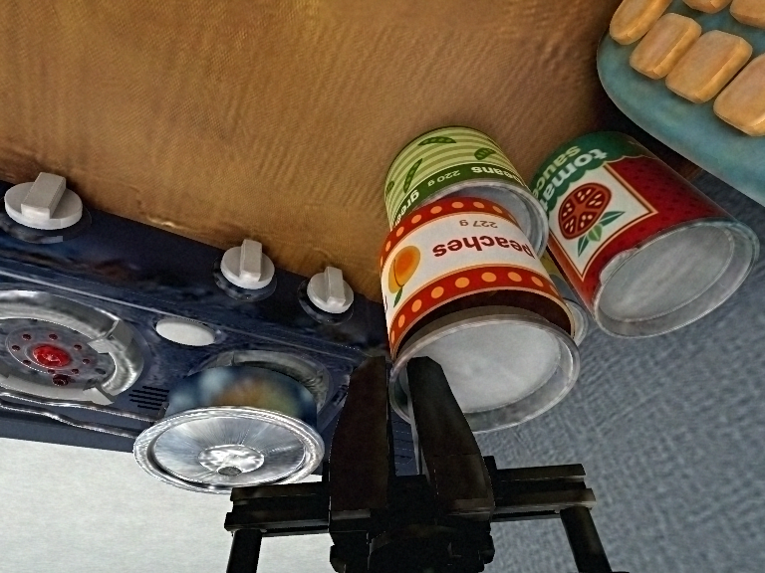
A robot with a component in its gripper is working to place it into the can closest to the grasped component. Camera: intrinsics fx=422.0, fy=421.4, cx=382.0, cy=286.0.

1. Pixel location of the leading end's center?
(477, 364)
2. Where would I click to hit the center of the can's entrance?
(482, 351)
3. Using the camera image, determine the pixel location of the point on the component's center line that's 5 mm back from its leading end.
(480, 375)
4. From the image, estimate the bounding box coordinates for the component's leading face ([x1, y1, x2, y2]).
[394, 304, 561, 410]
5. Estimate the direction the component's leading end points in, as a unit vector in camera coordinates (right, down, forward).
[-0.06, -0.67, 0.74]
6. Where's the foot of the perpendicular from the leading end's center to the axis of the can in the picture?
(484, 356)
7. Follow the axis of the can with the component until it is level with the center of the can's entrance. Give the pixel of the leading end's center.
(475, 359)
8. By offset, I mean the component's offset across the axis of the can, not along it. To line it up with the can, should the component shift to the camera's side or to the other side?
the camera's side
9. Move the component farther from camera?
No
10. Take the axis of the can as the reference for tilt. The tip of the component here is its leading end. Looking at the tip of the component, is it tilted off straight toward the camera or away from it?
Away
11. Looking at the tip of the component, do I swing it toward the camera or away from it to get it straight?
Toward
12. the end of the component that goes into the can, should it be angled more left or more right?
left
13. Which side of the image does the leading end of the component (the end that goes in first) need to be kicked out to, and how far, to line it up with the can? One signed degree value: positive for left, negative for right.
2°
